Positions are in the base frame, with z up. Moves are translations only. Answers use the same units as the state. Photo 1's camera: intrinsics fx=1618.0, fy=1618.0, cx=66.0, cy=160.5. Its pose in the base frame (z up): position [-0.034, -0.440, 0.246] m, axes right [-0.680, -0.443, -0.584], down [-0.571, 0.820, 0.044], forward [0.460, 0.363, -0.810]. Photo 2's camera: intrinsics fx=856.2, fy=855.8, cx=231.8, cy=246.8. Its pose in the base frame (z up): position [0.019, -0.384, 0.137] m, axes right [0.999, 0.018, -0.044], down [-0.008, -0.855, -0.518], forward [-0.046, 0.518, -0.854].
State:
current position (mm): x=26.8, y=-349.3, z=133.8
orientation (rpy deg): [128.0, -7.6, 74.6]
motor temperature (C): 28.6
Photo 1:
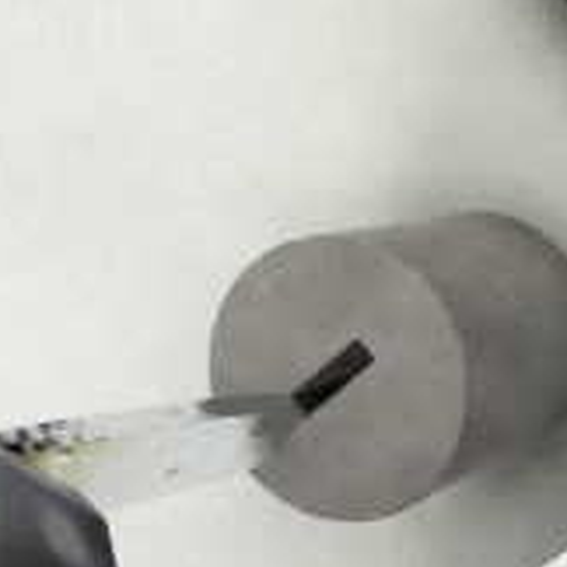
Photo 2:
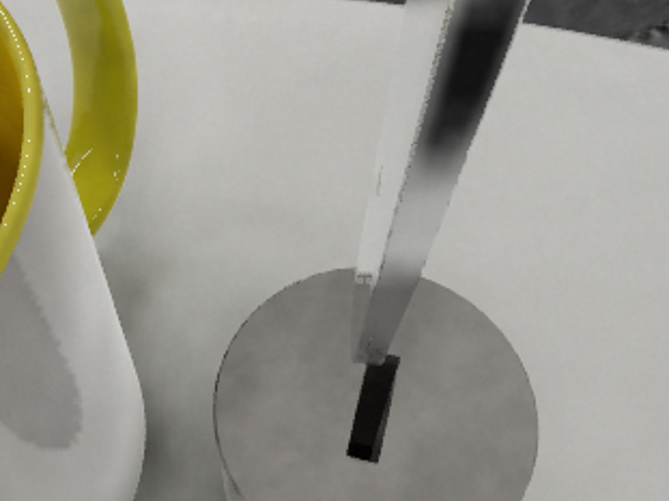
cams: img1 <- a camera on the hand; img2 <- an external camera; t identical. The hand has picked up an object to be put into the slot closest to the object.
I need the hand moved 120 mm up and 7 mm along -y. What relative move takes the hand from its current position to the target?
x=0.0, y=-7.0, z=120.0

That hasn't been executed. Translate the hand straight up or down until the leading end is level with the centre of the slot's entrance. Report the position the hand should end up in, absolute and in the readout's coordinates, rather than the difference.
x=26.8, y=-349.3, z=119.6
